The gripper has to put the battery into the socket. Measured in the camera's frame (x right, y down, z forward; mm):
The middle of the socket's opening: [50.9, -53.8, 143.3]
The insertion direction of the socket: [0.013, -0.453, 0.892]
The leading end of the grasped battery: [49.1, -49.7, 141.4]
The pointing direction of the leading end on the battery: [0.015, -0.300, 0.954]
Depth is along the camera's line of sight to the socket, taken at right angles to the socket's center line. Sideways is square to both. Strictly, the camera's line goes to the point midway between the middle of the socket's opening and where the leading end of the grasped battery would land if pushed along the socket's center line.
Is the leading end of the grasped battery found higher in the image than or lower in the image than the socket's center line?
Lower

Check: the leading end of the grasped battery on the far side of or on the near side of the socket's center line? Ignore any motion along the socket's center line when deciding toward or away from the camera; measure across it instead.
Near side

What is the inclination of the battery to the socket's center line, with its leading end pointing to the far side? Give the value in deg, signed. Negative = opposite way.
3.5

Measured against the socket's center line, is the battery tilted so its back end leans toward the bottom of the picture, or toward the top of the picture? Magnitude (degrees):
Up, 8.8 degrees
